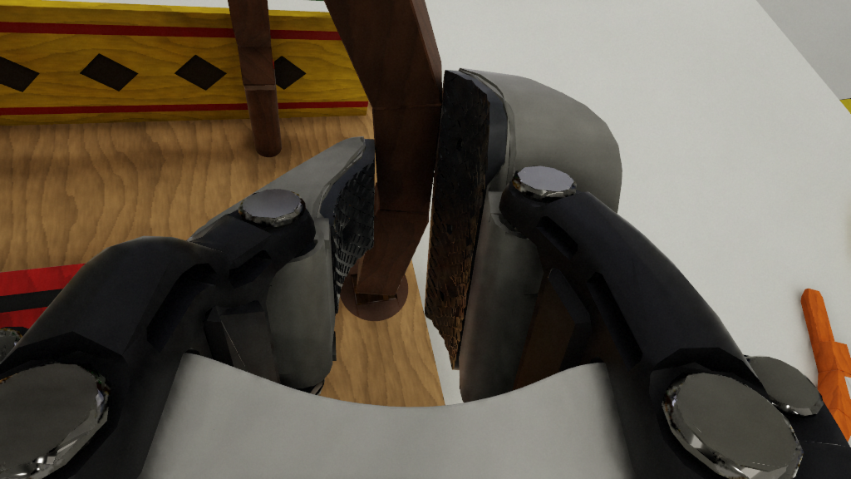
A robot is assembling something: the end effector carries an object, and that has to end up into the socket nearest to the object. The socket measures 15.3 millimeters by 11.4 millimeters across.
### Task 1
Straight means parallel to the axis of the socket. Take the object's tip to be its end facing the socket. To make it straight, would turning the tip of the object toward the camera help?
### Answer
No
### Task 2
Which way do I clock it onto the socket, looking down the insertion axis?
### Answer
Counterclockwise
